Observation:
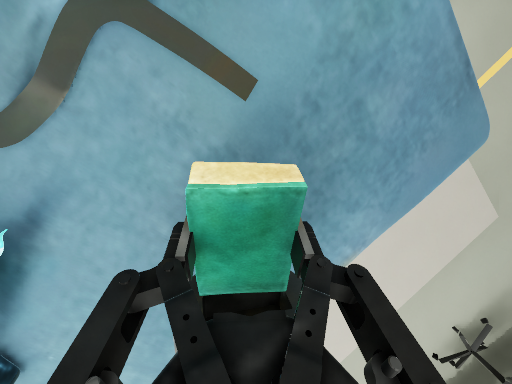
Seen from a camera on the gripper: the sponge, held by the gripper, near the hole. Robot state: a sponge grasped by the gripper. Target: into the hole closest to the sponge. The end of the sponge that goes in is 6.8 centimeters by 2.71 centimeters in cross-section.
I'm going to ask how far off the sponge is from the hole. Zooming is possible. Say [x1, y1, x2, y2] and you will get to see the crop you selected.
[130, 110, 380, 360]
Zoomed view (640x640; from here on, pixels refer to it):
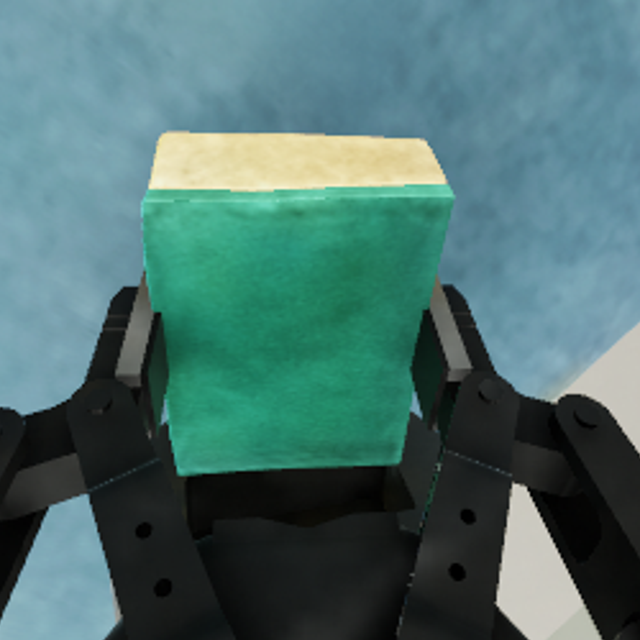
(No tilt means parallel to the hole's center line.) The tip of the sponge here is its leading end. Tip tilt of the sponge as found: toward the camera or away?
As found, the tip is tilted 13° away from the camera.
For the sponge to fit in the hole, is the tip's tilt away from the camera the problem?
Yes
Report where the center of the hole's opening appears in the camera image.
(298, 490)
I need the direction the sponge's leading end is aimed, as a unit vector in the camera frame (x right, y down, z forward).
[-0.05, 0.82, 0.57]
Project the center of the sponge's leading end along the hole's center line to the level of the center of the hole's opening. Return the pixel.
(287, 469)
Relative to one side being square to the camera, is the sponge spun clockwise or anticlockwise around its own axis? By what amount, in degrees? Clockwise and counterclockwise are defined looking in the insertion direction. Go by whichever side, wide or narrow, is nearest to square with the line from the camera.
Anticlockwise, 4 degrees
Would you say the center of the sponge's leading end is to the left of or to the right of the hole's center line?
Left
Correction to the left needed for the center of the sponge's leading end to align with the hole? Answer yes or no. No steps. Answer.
No
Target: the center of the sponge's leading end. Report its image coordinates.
(288, 434)
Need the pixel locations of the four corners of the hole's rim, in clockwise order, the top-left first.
(184, 473), (386, 441), (417, 508), (187, 552)
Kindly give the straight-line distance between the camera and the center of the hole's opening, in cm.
20.3 cm
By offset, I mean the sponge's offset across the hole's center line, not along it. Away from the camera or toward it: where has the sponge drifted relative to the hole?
Away from it
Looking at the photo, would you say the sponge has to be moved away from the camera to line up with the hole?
No
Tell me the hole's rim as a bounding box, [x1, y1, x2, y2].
[184, 441, 417, 552]
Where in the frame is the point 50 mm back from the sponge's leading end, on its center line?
(291, 323)
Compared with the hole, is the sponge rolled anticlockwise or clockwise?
Clockwise
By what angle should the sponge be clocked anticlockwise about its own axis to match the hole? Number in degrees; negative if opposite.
9
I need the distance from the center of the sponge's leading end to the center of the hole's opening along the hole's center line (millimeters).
15 mm
